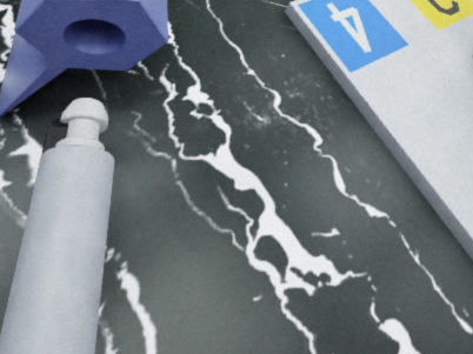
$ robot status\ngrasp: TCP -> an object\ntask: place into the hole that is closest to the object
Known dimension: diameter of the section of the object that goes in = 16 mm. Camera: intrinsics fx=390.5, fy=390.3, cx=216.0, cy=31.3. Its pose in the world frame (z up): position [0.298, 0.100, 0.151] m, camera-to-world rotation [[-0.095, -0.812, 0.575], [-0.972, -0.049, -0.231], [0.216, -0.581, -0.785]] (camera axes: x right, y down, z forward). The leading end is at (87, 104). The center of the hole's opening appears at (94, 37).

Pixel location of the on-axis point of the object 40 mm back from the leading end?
(56, 295)

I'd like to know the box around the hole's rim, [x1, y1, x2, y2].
[62, 19, 125, 53]

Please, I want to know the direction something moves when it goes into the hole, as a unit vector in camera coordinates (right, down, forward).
[-0.10, -0.81, 0.58]

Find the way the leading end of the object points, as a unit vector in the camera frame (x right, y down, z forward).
[-0.07, -0.76, 0.64]

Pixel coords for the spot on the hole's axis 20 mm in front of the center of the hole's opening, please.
(88, 104)

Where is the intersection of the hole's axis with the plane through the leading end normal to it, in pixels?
(88, 101)

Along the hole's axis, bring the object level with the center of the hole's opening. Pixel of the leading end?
(94, 41)

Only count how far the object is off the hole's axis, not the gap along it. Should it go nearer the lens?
Yes

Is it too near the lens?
No

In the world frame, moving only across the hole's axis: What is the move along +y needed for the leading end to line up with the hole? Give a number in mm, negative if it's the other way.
0

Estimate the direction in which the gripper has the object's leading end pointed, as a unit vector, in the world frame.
[1.00, -0.05, -0.08]

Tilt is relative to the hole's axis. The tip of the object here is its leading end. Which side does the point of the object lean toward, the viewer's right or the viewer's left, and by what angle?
The viewer's right, 3°

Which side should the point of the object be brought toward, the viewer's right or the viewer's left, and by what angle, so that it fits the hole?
The viewer's left, 3°

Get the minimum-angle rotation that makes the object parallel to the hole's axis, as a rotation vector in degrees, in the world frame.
[0, -4, 3]

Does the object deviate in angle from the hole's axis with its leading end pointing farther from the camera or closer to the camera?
Farther

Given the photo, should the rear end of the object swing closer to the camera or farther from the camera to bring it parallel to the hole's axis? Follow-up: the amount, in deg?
Farther, 4 degrees

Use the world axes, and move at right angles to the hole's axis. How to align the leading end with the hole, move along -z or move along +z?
+z

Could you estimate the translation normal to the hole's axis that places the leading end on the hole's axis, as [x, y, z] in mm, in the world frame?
[0.0, -0.3, 1.8]

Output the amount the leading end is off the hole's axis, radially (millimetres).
2 mm
